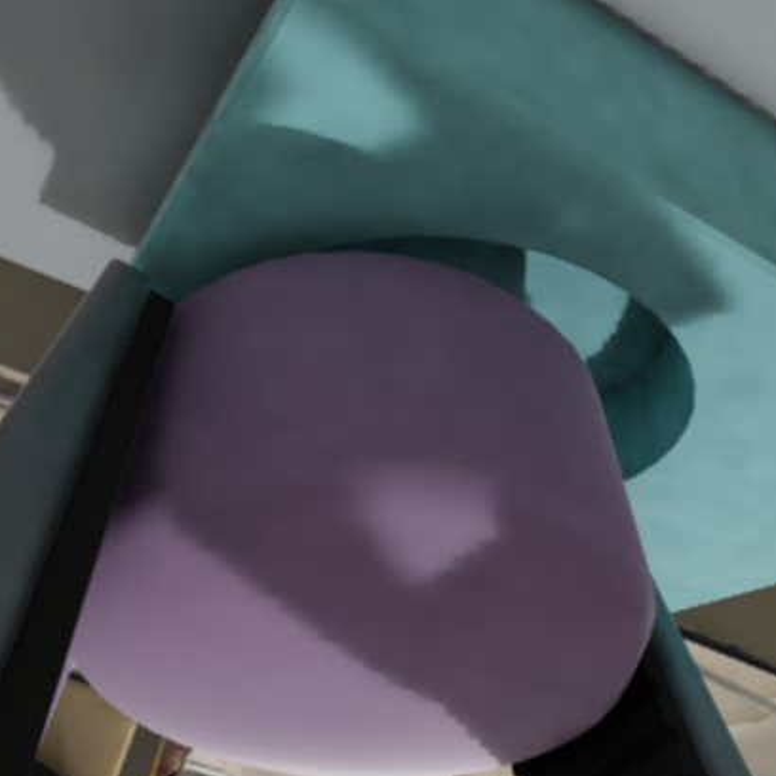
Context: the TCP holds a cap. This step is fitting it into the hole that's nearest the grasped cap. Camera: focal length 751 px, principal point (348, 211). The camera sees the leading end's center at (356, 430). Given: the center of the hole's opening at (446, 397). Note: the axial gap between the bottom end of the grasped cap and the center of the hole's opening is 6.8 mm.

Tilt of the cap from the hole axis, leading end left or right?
Left

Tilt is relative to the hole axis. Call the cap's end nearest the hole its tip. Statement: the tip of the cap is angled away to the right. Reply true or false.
false

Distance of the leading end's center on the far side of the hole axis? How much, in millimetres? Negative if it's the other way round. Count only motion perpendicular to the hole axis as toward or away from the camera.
-0.3

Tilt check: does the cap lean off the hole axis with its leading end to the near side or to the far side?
Far side

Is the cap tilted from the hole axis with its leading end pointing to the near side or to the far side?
Far side

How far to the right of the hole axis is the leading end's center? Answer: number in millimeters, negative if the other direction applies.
-10.1

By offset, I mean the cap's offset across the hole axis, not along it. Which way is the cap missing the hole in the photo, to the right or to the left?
It's missing it to the left.
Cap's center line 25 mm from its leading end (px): (345, 650)
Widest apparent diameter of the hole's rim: 473 px
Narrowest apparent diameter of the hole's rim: 263 px
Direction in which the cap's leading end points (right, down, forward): [0.05, -0.57, 0.82]
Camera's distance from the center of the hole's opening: 9.7 cm
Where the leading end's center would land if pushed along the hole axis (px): (365, 382)
